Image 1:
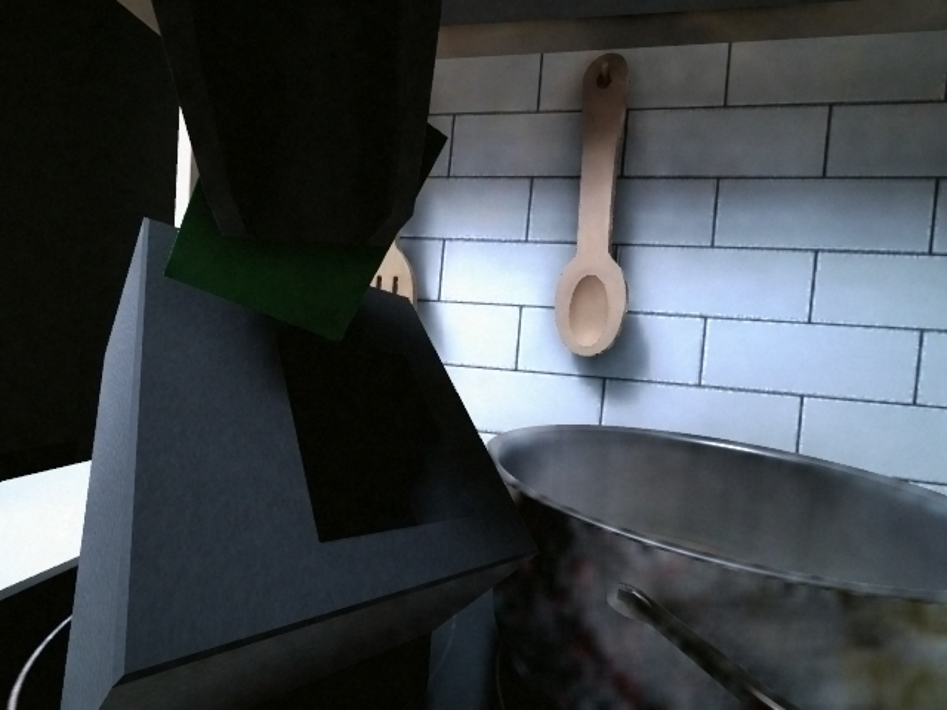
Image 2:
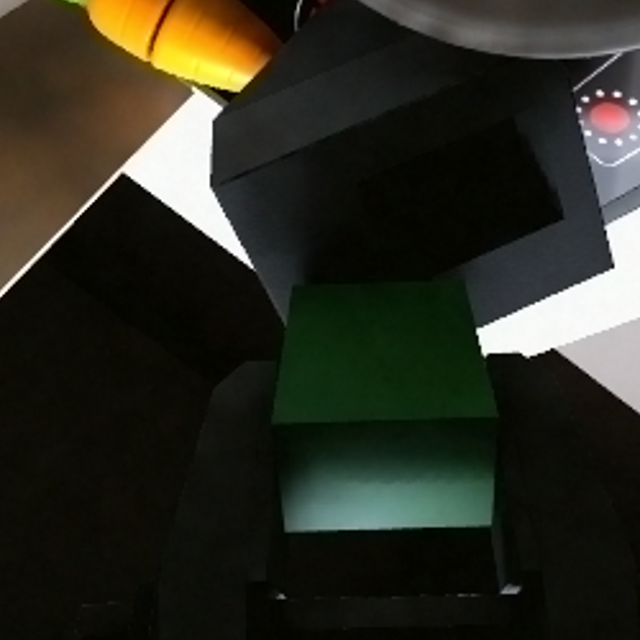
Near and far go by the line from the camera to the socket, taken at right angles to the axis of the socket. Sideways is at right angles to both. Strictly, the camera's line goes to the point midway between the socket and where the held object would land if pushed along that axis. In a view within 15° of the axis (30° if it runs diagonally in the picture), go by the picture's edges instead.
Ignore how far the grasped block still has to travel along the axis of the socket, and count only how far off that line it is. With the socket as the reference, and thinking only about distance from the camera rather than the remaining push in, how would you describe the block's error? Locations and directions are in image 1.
Further from the camera than the target
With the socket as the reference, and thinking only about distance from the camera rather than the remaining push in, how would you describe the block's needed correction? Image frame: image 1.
Closer to the camera
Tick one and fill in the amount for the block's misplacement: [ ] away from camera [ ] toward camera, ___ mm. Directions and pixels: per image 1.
Away from camera, 16.2 mm
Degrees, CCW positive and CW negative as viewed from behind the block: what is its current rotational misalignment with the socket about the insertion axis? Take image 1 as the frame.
-18°
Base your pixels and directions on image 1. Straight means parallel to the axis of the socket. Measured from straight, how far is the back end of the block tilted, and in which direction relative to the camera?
11°, away from the camera
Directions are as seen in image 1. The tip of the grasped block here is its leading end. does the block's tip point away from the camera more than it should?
no
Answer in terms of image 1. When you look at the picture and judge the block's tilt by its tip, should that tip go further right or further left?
The tip should go further left.
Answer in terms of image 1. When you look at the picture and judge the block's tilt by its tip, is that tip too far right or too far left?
The tip is too far right.
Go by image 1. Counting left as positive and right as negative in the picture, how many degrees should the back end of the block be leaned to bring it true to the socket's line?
-3°
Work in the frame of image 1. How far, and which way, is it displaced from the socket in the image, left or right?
30.0 mm left
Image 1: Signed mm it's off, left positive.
30.0 mm
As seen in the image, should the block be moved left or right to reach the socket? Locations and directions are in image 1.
Right
